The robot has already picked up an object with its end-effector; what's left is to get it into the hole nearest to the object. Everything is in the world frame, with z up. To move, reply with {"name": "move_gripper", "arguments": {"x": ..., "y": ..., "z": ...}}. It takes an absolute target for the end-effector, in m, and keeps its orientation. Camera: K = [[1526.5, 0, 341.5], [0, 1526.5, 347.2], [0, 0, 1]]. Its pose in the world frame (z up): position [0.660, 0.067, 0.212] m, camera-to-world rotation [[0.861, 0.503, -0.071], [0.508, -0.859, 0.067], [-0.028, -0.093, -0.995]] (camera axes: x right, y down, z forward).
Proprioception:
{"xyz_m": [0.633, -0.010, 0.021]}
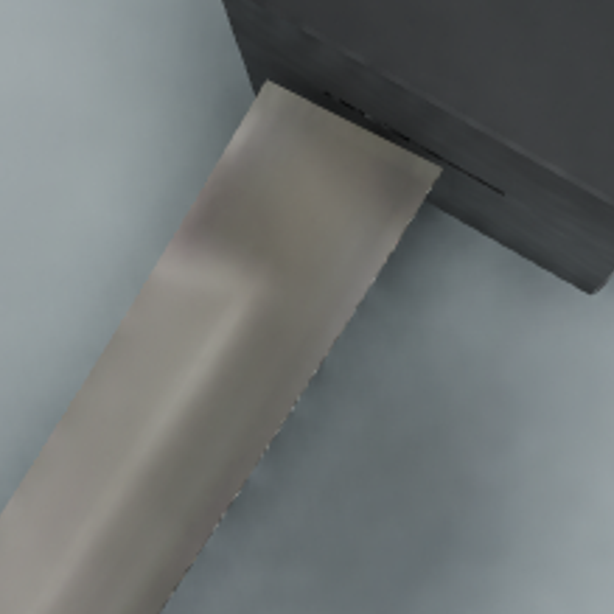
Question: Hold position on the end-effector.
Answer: {"name": "move_gripper", "arguments": {"x": 0.633, "y": -0.010, "z": 0.021}}
